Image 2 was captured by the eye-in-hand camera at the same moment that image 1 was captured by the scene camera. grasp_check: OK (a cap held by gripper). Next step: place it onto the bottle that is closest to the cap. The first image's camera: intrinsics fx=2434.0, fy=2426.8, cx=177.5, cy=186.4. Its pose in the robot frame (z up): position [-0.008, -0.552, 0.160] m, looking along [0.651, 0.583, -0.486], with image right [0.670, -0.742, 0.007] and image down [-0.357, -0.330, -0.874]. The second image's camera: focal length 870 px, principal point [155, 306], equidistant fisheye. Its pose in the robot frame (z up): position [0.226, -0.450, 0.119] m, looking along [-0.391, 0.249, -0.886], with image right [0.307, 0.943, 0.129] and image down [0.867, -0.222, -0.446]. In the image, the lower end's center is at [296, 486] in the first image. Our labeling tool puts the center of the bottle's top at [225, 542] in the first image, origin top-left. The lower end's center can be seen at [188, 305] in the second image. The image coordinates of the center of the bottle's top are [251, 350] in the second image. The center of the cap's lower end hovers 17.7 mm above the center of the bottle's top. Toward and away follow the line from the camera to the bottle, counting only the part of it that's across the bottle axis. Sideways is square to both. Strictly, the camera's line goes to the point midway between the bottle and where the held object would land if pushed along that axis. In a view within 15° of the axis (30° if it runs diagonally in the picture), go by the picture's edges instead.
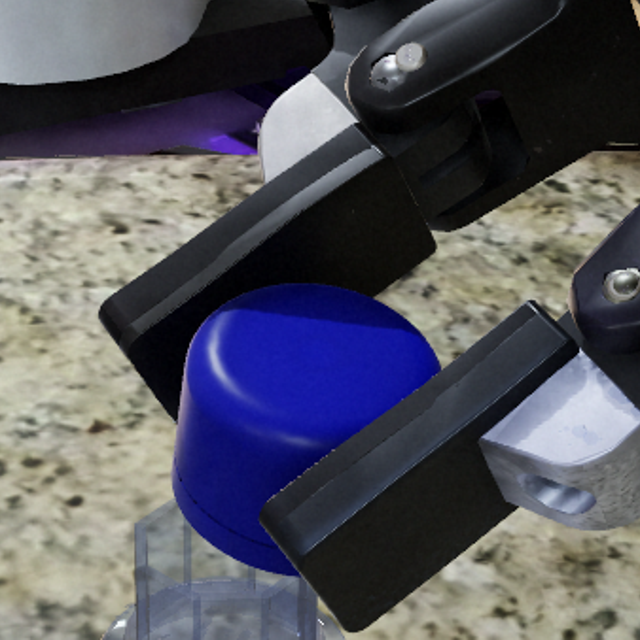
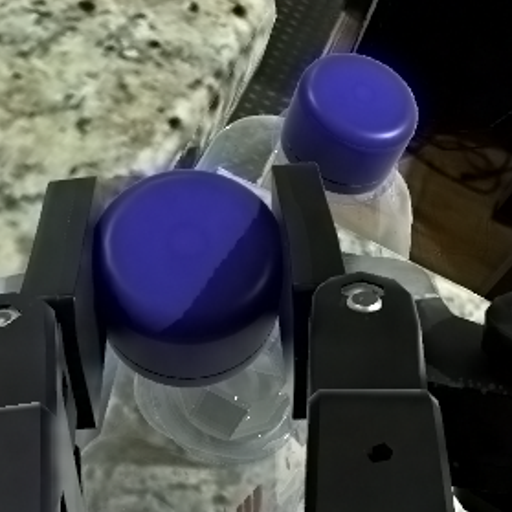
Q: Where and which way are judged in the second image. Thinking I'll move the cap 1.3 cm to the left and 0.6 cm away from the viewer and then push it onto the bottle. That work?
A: No. That move goes the wrong way. Swing the cap's tail end 9° to the right and 4° away from the viewer, pivoting on its lower end. Move the cap 1.3 cm to the right and 0.6 cm away from the viewer. Then guide it straight on.
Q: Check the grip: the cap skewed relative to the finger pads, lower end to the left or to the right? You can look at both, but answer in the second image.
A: Left
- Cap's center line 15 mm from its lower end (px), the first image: [313, 391]
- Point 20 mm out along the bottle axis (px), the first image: [228, 408]
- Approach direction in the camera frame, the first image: [-0.01, 0.87, 0.49]
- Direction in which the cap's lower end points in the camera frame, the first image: [-0.10, 0.79, 0.61]
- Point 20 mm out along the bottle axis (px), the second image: [278, 302]
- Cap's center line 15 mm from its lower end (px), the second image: [187, 260]
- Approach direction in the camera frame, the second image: [-0.13, 0.45, 0.89]
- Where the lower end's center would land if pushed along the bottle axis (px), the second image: [172, 348]
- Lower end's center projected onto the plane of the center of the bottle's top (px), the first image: [291, 606]
